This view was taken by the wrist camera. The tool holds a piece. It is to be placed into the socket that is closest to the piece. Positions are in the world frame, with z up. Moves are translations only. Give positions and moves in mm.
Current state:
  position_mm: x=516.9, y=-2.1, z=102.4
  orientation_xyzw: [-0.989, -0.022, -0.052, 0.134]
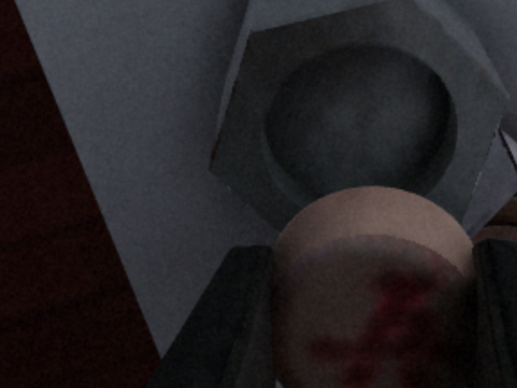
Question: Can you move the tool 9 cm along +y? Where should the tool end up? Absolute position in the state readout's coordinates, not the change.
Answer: x=516.9, y=87.9, z=102.4
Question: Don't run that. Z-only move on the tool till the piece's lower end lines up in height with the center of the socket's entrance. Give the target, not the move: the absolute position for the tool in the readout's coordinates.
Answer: x=516.9, y=-2.1, z=80.4
